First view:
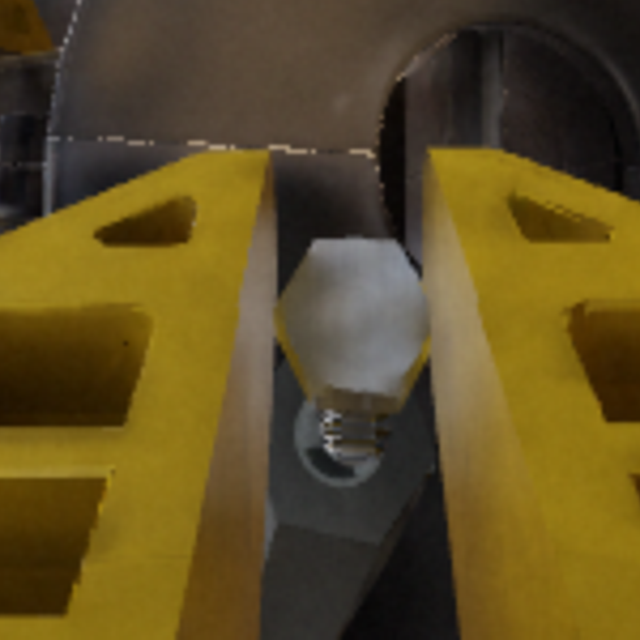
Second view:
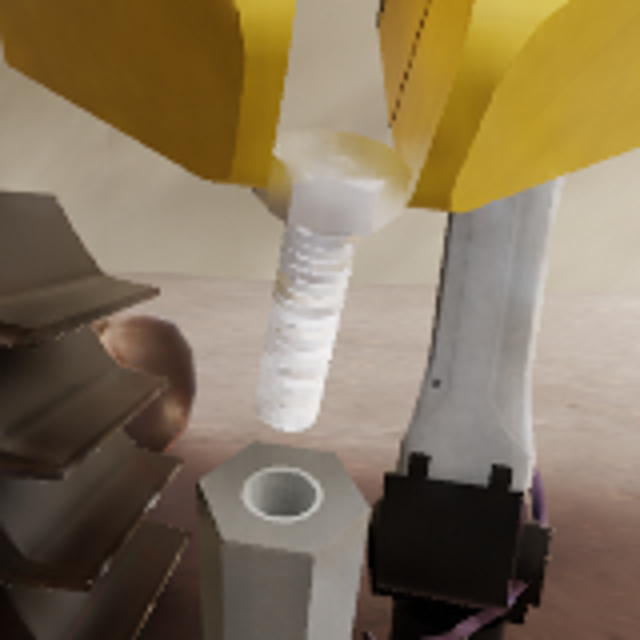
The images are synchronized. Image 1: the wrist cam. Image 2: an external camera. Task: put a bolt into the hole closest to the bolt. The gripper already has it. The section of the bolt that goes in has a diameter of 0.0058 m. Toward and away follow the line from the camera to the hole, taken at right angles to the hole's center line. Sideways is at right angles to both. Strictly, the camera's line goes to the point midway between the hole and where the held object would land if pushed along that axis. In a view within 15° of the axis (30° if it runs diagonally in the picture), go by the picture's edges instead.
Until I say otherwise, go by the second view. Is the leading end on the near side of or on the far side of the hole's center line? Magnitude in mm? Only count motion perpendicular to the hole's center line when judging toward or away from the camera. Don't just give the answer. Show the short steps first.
The second view: leading end at [284, 414], hole at [282, 493]
The first view: leading end at [354, 426], hole at [340, 434]
Let g be the gap along the axis, d the offset away from the second view's camera, and s the offset to the right in the second view
s ≈ -0.2 mm
In the second view it looks 7.3 mm out along the axis: 0.73 g + 0.68 d = 7.3
In the first view it looks 0.9 mm out along the axis: 0.31 g - 0.89 d - 0.34 s = 0.9
Solving: g = 8.2 mm, d = 1.9 mm
Final answer: 1.9 mm to the far side

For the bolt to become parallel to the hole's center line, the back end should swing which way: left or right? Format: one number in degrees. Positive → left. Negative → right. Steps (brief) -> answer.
Leading end at [284, 414]
20 mm back along its center line: [326, 206]
If it were straight, that would be at [295, 205]
The difference has a component of 31.0 px right
At about 13.22 px/mm, that's 31.0 / 13.22 = 2.3 mm
Its back end leans asin(2.3 / 20) = 7° that way, so its leading end points left
Final answer: 7
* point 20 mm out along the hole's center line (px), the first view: [370, 344]
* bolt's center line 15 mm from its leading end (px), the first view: [355, 359]
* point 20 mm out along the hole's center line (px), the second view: [291, 313]
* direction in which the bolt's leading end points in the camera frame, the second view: [-0.09, 0.74, 0.67]
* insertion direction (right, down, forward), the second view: [0.03, 0.74, 0.67]
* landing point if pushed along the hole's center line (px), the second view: [280, 480]
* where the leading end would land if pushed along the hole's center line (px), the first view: [342, 460]

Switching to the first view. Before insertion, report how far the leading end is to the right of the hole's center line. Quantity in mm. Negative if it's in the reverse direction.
0.9

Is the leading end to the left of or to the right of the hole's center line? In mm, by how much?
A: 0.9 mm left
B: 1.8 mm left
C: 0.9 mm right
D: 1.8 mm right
C

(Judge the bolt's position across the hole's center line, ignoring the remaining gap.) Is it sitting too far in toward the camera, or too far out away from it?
Too far in toward the camera

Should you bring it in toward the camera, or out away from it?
Out away from it
